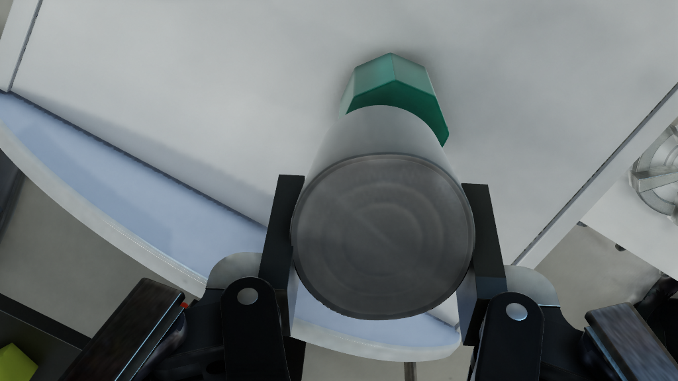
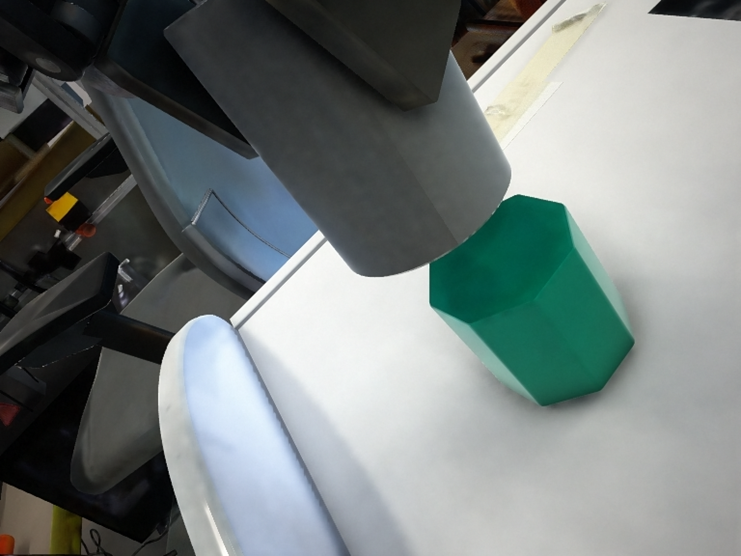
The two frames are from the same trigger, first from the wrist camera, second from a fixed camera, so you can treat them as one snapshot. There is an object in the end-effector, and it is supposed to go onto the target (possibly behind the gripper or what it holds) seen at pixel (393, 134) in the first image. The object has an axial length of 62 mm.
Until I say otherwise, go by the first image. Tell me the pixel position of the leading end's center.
(379, 168)

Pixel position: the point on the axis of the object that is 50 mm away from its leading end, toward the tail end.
(381, 223)

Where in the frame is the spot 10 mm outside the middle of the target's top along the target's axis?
(394, 145)

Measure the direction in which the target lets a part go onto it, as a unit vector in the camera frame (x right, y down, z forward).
[0.03, -0.45, 0.89]

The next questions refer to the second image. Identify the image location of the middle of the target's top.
(494, 254)

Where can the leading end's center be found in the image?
(426, 214)

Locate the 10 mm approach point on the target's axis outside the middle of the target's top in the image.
(473, 228)

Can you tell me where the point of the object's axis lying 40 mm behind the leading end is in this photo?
(326, 62)

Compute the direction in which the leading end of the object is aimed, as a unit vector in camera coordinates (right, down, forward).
[0.54, 0.70, 0.47]

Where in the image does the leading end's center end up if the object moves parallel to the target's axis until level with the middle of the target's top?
(470, 268)

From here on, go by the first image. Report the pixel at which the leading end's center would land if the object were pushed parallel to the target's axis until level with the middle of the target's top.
(377, 144)

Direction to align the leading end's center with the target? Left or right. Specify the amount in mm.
right, 5.8 mm

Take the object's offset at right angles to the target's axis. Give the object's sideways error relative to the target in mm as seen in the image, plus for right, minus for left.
-5.8 mm

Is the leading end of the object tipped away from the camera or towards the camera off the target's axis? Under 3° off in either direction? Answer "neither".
away

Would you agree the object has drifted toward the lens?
No
